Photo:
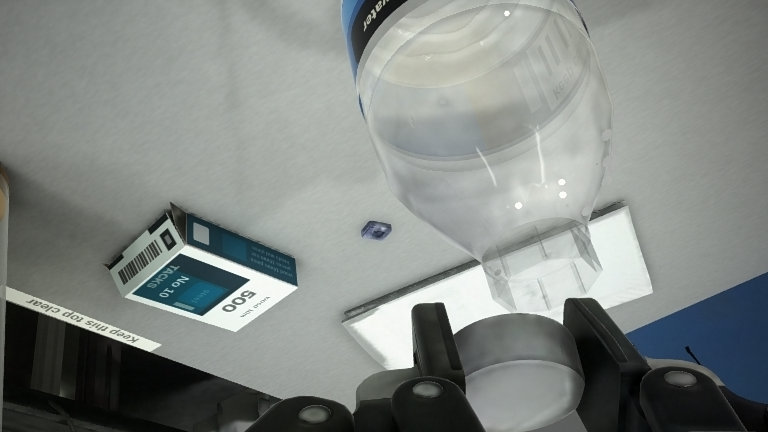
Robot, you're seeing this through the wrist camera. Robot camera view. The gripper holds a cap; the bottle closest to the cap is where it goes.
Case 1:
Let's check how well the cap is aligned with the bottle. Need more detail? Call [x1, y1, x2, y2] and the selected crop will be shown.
[360, 72, 720, 432]
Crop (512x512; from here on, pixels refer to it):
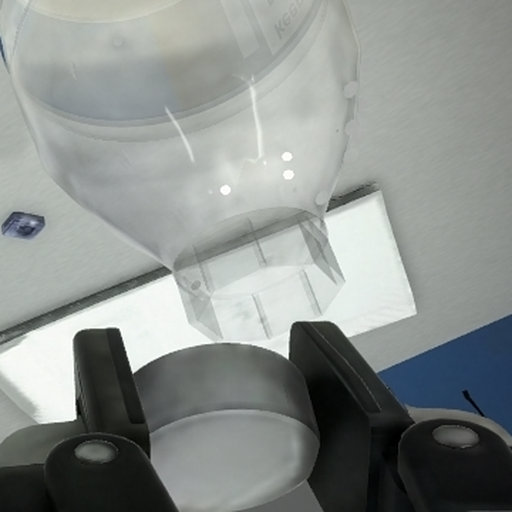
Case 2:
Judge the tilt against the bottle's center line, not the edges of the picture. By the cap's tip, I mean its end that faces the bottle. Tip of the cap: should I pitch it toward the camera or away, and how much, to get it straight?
Toward, 9.2°
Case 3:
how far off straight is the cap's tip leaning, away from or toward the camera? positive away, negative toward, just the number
+9.2°
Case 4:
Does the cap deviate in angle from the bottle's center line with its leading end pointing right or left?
right
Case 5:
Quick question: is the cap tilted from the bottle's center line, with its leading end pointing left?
no
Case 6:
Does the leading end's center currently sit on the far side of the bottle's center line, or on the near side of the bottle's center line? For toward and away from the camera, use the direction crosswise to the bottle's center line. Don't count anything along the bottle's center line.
far side
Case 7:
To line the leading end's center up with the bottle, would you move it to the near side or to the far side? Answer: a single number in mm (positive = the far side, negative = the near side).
-6.7
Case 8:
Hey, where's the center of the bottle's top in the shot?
(267, 303)
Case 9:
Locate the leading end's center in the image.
(208, 398)
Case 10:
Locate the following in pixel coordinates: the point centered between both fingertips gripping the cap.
(202, 382)
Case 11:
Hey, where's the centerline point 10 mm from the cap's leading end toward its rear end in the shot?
(219, 455)
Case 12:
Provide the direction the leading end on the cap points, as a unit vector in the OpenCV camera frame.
[-0.05, -0.71, 0.70]
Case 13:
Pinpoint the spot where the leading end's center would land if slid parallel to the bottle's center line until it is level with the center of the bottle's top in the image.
(193, 346)
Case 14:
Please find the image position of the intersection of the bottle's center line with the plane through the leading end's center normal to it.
(285, 355)
